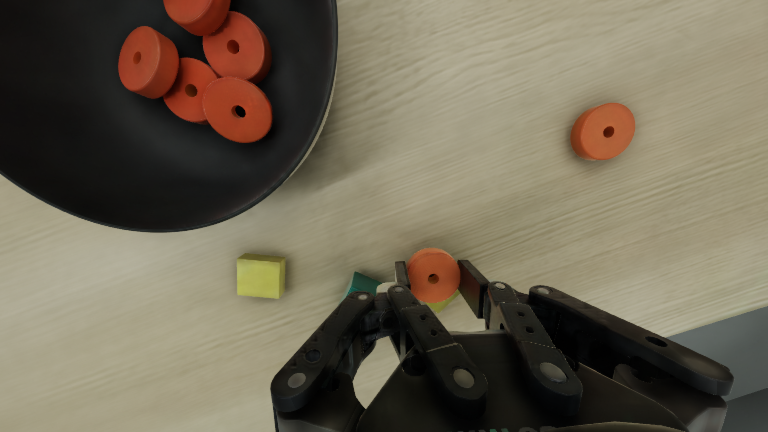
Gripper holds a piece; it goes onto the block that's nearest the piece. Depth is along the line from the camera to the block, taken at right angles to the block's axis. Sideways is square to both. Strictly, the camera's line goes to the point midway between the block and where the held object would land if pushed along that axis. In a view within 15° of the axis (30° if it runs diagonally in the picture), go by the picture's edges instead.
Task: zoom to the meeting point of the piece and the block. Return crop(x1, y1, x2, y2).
crop(350, 170, 510, 330)
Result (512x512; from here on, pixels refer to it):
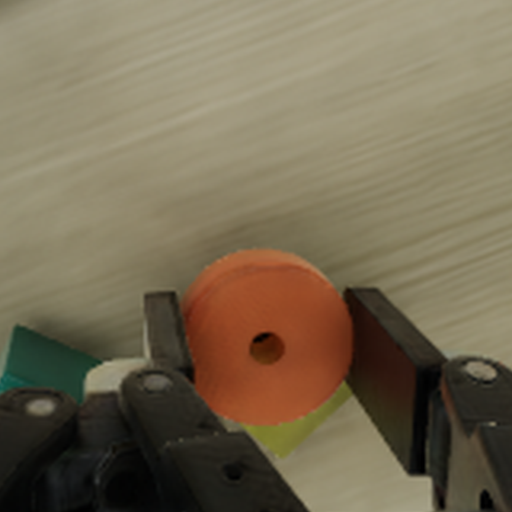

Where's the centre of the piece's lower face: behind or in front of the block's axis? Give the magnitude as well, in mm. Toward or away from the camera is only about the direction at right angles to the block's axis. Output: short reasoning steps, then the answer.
Leading end at [257, 326], block at [285, 379]
Gap along the axis ≈ 3.6 mm
Pushed straight on, it lands at [254, 319]
Its miss has a component of 67.1 px toward the viewer
Scale that way ≈ 3.99 px/mm
Offset = 67.1 / 3.99 = 16.8 mm
Answer: In front, 16.8 mm

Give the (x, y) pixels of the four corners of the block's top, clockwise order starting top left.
[189, 385], [287, 289], [380, 373], [283, 463]

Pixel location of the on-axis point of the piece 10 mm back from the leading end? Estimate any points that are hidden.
[267, 347]

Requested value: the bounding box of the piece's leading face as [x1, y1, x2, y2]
[174, 247, 340, 403]

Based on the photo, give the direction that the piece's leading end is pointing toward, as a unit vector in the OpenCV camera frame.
[-0.02, -0.19, 0.98]

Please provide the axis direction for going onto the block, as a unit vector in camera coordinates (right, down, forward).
[-0.02, -0.22, 0.98]

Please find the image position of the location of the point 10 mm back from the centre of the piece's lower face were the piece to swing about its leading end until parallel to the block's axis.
[267, 348]
